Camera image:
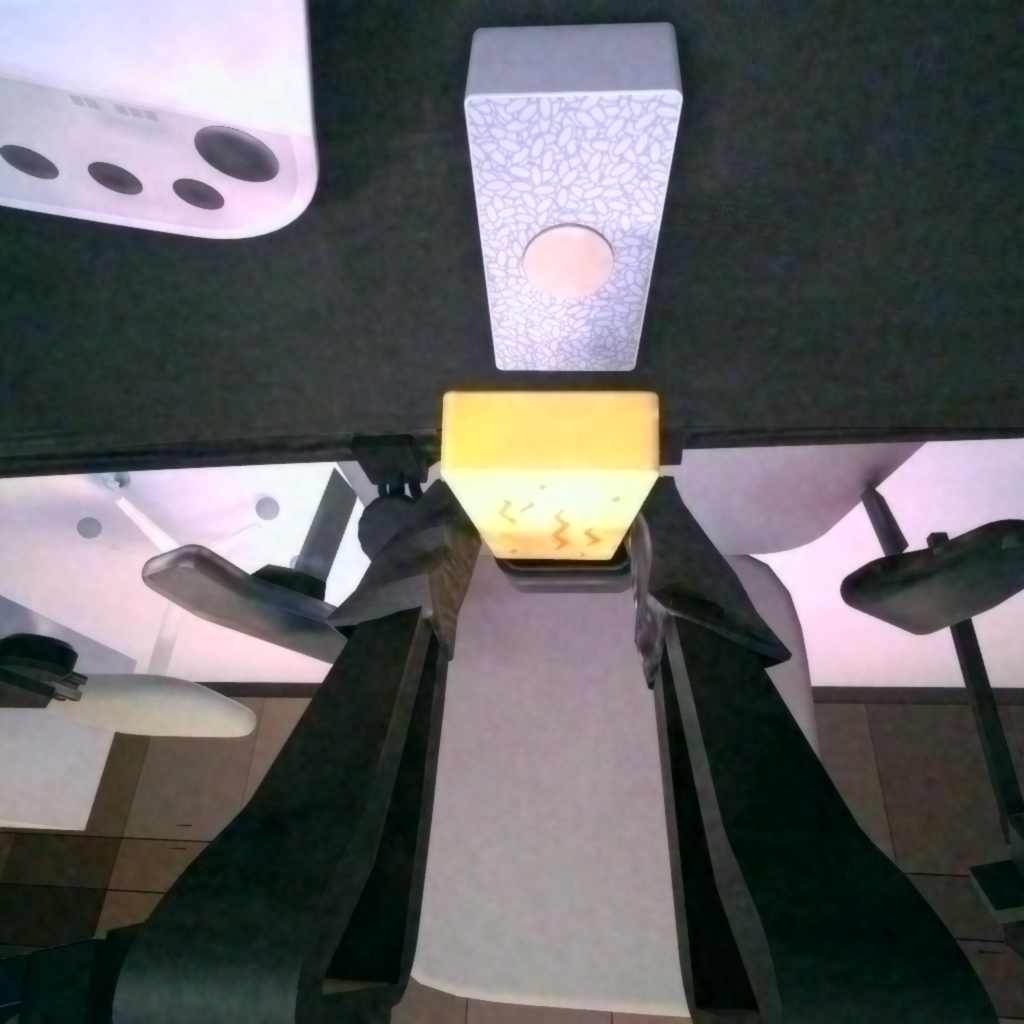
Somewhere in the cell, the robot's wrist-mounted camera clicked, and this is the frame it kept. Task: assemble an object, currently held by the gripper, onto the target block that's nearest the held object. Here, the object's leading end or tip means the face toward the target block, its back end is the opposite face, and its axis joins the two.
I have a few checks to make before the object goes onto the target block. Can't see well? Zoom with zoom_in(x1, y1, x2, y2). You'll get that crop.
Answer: zoom_in(200, 110, 810, 720)
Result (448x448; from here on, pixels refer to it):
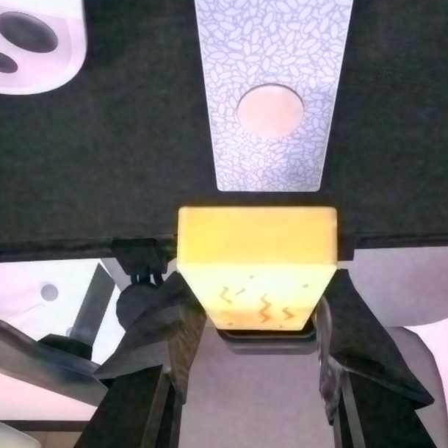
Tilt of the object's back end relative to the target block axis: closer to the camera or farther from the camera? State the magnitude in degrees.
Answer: 17.6 degrees farther
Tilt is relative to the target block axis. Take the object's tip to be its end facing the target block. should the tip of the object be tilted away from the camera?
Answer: yes
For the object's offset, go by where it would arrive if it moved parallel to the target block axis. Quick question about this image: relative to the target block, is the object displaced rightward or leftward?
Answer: It's displaced leftward.
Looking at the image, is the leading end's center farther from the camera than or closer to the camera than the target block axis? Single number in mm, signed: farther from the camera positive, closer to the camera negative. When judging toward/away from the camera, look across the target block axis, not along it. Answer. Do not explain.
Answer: -3
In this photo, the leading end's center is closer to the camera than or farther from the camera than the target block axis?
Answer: closer
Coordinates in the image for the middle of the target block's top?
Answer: (270, 114)
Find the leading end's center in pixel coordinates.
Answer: (258, 263)
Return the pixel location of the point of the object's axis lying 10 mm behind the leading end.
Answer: (257, 306)
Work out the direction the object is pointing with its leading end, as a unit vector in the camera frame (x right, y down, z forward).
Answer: [0.02, -0.98, 0.19]
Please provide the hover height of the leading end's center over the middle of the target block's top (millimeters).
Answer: 52
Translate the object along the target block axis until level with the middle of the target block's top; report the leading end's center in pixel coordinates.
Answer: (262, 104)
